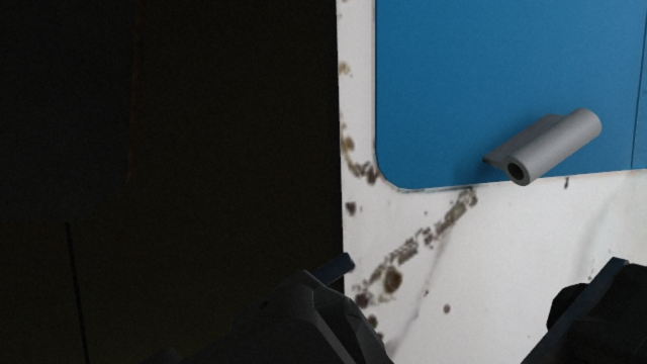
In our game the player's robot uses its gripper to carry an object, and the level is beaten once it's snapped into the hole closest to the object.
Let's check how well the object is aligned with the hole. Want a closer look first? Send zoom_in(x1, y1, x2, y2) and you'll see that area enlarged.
zoom_in(250, 44, 570, 364)
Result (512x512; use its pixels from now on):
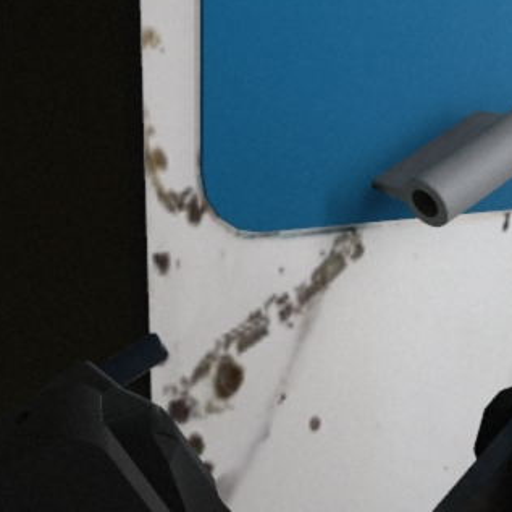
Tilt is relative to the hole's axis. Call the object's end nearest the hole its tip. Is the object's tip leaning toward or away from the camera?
It's leaning toward the camera.
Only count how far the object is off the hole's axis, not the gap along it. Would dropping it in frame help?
Yes
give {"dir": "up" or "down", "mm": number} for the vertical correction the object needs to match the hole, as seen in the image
{"dir": "down", "mm": 9.6}
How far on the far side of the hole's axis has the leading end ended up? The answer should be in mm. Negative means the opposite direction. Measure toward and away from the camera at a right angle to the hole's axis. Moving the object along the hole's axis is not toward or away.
3.9
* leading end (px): [162, 343]
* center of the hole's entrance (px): [424, 203]
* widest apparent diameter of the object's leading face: 31 px
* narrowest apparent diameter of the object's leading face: 1 px
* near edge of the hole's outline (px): [432, 198]
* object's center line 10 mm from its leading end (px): [132, 362]
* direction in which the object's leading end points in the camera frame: [0.84, -0.54, -0.01]
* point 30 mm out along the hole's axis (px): [348, 256]
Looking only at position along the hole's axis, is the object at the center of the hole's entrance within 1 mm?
no
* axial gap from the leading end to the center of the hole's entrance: 89.0 mm
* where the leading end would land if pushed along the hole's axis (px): [398, 182]
